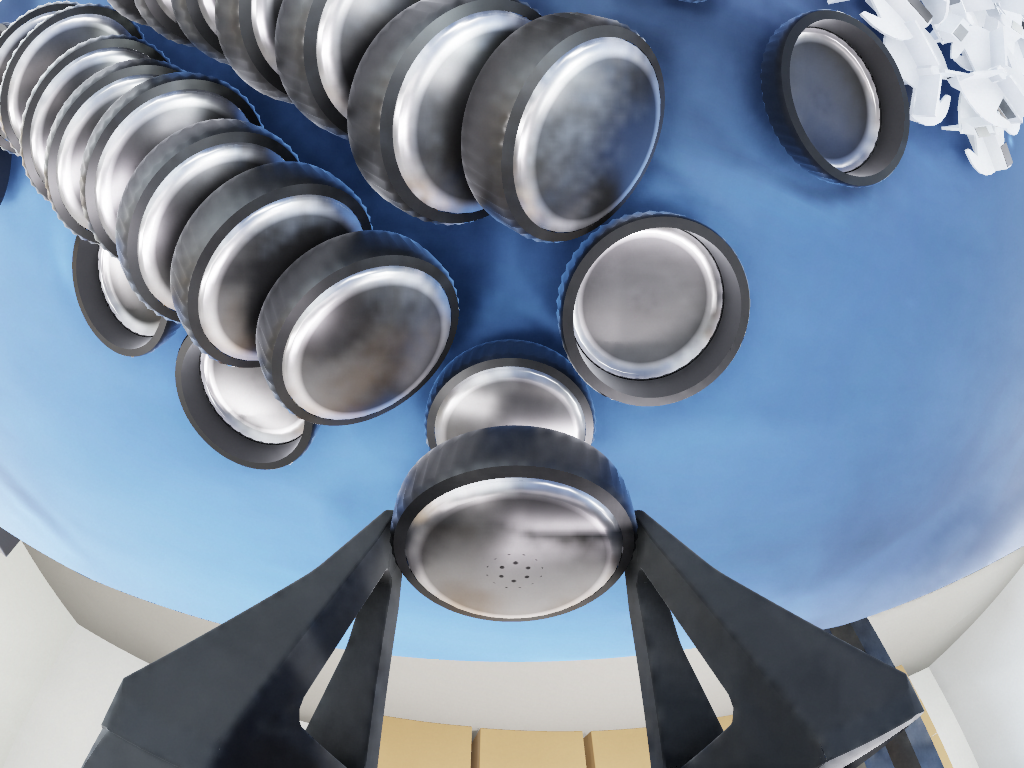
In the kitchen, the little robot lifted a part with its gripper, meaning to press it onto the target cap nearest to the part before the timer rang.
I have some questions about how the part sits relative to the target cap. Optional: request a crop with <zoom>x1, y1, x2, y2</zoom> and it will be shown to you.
<zoom>300, 280, 670, 650</zoom>
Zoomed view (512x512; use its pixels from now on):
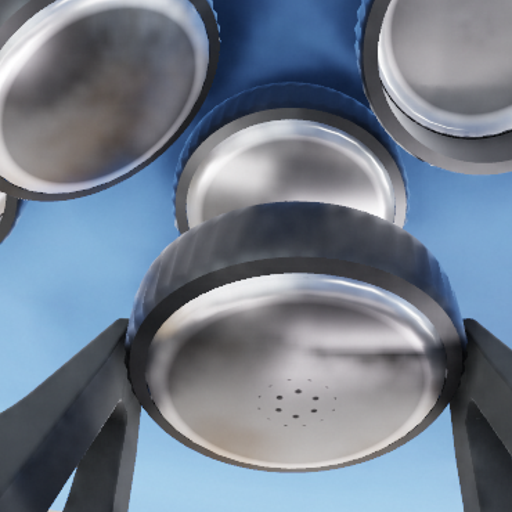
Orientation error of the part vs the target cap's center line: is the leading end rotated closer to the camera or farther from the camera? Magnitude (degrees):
1° closer
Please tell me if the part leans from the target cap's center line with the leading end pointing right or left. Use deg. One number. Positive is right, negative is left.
0
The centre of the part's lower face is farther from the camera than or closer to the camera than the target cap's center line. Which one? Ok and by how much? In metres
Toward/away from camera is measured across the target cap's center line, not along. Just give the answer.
0.002 m closer
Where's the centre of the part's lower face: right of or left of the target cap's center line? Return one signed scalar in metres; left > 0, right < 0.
0.000
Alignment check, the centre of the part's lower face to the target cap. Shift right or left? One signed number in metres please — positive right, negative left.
0.000
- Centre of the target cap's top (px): [291, 223]
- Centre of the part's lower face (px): [295, 332]
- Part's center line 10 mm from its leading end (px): [296, 374]
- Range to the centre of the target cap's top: 14.1 cm
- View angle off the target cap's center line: 34°
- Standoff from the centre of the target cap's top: 0.038 m
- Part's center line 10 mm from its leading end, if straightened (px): [296, 374]
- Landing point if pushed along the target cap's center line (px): [292, 216]
